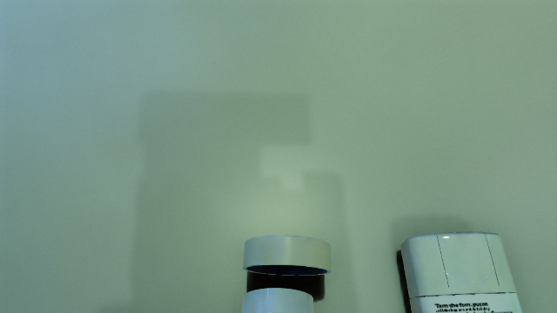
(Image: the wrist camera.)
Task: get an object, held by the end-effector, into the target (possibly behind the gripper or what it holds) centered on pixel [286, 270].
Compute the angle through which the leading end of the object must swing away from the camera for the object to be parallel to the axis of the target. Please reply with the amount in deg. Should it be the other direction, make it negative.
-13.3
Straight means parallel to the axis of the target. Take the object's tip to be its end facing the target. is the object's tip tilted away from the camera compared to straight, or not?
yes
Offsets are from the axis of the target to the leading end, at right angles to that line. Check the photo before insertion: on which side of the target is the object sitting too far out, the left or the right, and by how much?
The left, 3.4 mm
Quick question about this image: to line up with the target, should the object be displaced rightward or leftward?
It should be displaced rightward.
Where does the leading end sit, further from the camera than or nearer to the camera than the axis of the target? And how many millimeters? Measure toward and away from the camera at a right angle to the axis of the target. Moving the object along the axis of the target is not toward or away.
Unclear from this view: probably between 6.0 mm nearer and 10.0 mm further. A closer look or another angle would help.
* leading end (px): (278, 299)
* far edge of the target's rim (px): (286, 274)
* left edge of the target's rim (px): (246, 268)
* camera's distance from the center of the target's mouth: 16.4 cm
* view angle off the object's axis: 74.4°
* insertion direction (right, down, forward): [0.04, -0.91, 0.41]
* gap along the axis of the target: 11.7 mm
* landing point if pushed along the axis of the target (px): (279, 271)
